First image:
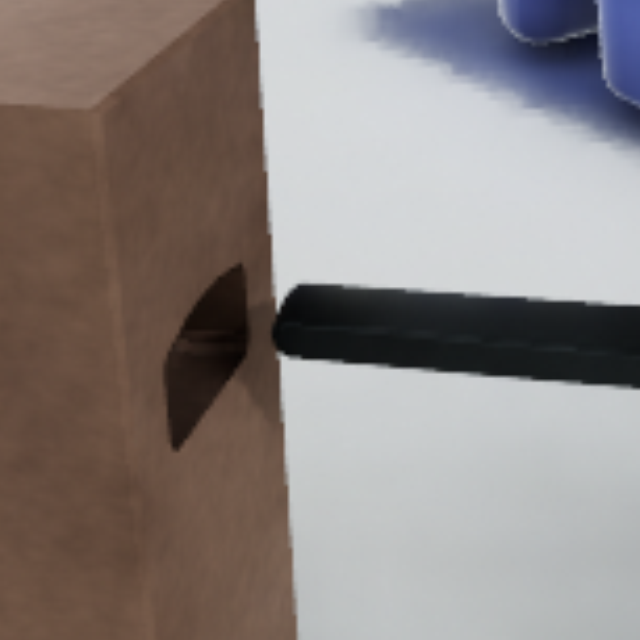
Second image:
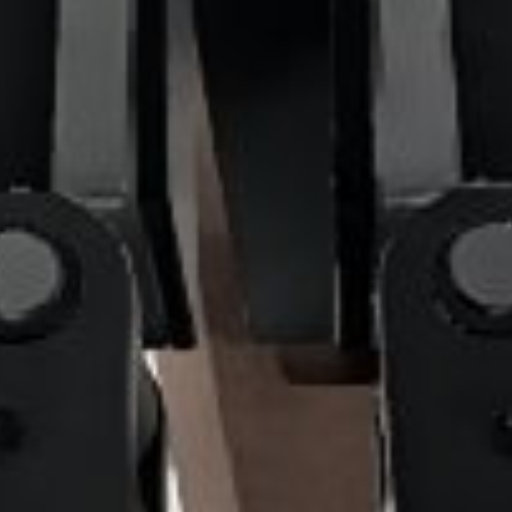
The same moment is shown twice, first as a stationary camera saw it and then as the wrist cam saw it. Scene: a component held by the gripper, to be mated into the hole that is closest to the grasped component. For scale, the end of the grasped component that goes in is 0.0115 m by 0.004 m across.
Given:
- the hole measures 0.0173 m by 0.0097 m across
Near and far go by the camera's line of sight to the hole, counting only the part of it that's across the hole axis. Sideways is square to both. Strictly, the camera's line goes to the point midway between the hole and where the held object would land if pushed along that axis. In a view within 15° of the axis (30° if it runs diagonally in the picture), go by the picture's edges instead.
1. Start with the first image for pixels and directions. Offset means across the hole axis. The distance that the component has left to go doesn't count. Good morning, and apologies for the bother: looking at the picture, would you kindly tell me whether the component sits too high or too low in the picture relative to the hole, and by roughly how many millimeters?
Too high, by 2.9 mm
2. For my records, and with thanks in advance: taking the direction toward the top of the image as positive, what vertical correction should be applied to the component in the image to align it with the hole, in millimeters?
-2.9 mm
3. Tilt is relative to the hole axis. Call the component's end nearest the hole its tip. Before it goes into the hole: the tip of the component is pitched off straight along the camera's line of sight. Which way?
Toward the lens
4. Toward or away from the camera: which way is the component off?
Away from the camera
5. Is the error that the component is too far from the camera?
Yes
